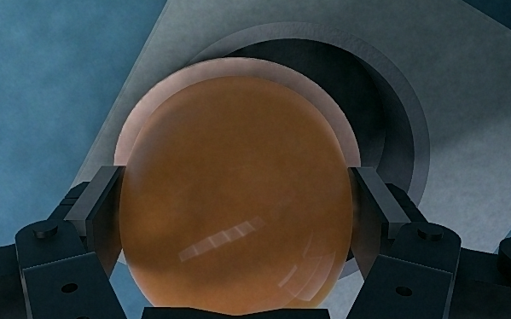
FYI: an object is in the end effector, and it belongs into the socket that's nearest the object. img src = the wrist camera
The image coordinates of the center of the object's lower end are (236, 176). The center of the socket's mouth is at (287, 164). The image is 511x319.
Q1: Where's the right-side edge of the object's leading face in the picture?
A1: (359, 159)
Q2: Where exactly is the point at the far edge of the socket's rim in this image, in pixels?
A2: (304, 275)
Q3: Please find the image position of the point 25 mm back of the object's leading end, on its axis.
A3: (235, 216)
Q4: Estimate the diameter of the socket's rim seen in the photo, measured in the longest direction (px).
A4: 253 px
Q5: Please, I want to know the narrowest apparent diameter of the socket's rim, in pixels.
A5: 236 px
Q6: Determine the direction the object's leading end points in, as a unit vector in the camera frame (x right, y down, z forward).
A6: [0.03, -0.31, 0.95]
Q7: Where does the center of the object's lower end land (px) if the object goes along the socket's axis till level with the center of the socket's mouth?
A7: (236, 171)
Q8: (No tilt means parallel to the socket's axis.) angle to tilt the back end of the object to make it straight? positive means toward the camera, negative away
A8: +4°
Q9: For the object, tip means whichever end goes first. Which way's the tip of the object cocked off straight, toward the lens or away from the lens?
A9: Toward
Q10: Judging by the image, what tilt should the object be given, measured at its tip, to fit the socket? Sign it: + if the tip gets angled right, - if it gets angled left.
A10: -2°
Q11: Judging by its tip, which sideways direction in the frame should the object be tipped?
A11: Left
